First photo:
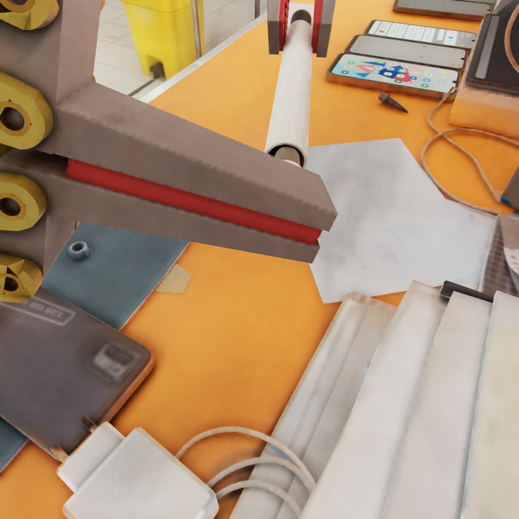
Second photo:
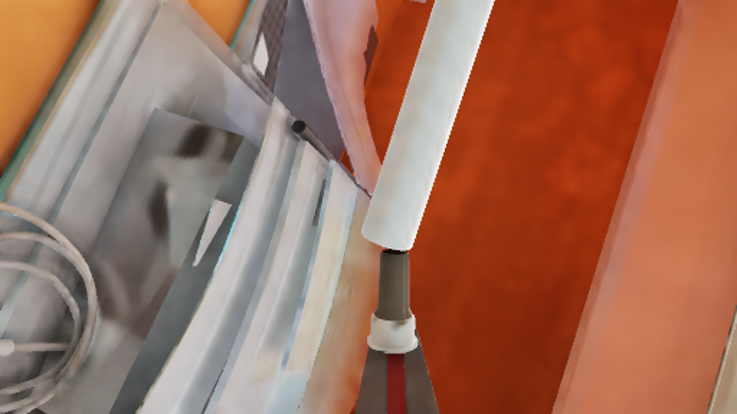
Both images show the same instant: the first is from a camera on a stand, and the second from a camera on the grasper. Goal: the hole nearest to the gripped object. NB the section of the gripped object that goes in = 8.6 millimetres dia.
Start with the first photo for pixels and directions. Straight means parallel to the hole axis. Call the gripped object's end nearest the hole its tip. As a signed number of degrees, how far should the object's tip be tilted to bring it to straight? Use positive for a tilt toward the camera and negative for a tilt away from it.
+16°
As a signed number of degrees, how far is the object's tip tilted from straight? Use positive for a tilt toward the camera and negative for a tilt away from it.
-16°
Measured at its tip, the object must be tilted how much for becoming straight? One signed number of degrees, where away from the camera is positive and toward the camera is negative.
-16°
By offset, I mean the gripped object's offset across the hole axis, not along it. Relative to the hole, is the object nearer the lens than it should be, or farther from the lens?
Nearer
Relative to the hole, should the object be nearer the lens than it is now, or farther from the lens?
Farther
